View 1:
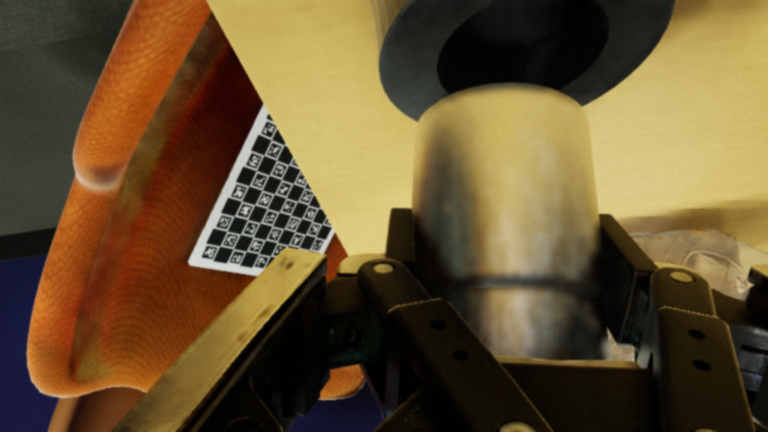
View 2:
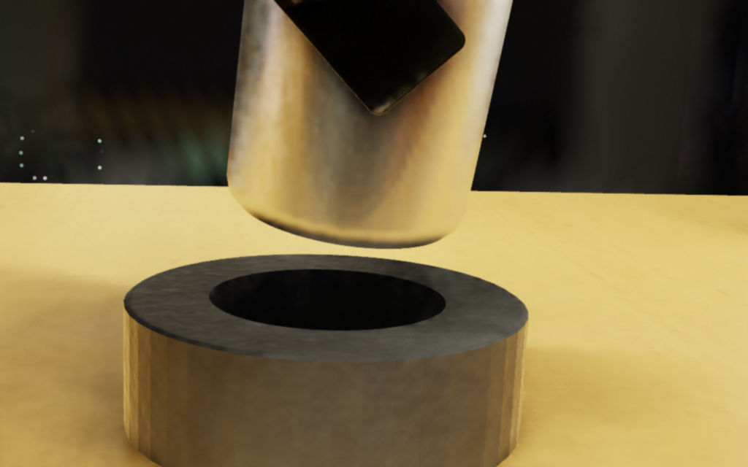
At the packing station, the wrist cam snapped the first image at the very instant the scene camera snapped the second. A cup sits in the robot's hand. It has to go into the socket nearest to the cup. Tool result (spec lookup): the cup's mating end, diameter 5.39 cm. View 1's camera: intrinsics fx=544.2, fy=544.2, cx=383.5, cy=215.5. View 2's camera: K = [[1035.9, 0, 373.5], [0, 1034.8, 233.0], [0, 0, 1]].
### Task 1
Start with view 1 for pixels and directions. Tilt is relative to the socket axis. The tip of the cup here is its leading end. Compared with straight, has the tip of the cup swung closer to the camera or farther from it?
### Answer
closer
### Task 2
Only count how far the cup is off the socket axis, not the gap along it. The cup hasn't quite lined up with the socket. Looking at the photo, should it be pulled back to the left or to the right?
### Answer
It should be pulled back to the right.
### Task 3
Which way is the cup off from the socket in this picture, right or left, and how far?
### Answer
Left, 11.6 mm
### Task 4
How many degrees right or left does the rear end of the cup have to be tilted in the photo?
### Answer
9.7° right.
